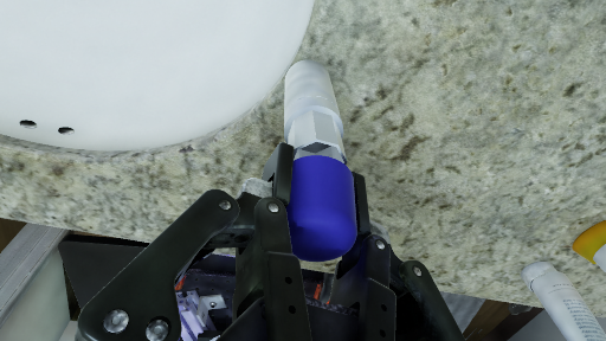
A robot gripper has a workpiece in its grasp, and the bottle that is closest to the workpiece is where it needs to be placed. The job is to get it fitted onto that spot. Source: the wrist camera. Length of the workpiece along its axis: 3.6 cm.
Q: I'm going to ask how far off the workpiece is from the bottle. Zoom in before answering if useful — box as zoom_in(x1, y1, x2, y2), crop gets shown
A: zoom_in(230, 120, 410, 300)
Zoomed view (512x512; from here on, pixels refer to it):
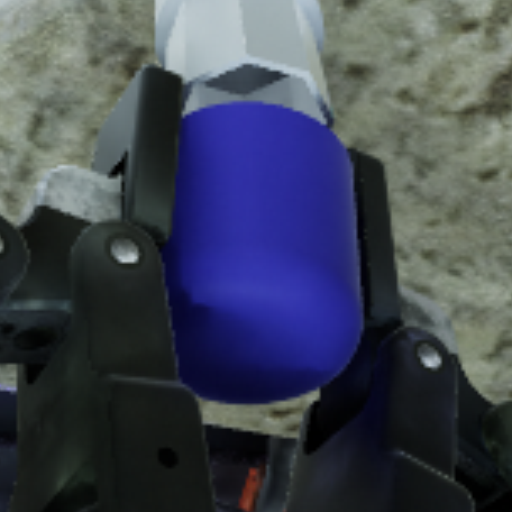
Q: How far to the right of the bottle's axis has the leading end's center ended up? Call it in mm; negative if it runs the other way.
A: -1.7
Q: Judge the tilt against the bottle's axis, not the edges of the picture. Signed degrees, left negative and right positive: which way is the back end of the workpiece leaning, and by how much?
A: -5°
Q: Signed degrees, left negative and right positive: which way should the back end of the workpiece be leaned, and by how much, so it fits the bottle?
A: +5°
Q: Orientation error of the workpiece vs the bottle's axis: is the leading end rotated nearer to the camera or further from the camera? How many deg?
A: 10 degrees nearer
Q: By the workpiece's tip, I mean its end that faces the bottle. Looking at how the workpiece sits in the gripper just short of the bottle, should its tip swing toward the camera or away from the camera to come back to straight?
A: Its tip should swing 10° away from the camera.
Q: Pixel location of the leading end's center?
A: [246, 178]
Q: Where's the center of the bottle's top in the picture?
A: [251, 127]
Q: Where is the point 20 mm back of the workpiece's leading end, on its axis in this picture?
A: [245, 272]
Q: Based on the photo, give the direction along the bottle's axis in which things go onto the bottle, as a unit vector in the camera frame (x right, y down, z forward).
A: [-0.03, -0.58, 0.81]
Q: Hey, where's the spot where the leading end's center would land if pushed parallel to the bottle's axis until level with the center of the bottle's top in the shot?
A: [242, 136]
